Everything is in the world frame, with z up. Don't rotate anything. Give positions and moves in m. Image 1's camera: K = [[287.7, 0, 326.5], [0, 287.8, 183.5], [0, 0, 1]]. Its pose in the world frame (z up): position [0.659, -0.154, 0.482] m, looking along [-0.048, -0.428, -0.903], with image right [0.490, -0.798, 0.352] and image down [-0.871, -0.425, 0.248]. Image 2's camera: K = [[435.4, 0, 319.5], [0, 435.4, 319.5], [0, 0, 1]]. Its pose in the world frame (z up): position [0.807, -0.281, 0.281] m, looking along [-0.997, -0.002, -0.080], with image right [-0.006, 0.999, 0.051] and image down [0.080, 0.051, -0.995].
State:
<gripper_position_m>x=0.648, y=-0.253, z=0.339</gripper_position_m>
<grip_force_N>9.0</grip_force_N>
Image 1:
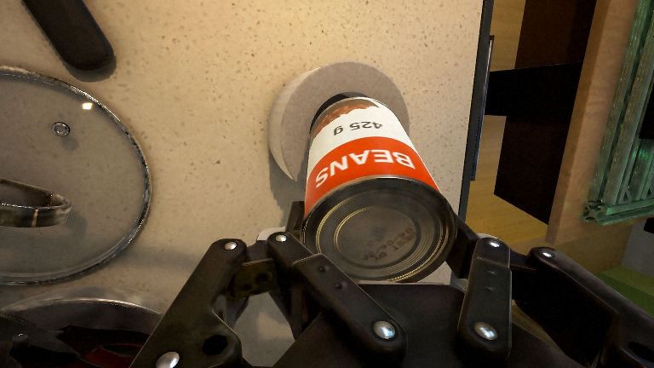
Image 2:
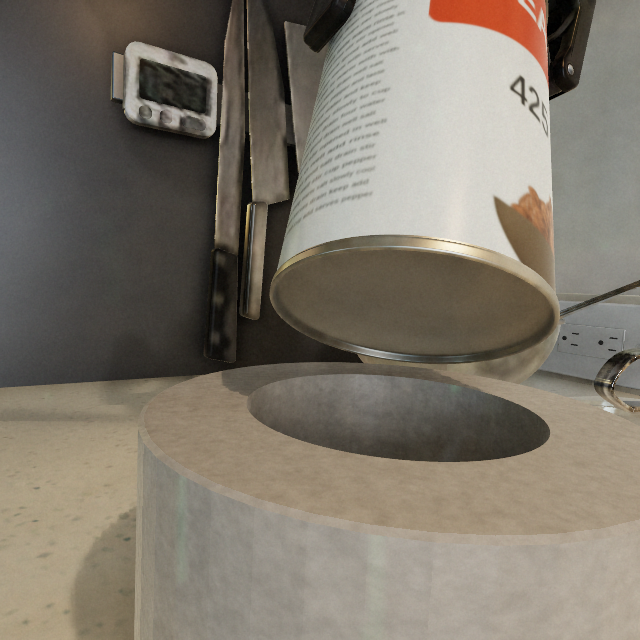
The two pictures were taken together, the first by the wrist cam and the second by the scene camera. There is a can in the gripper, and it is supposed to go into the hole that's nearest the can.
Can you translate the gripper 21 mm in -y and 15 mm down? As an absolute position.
x=0.648, y=-0.274, z=0.324
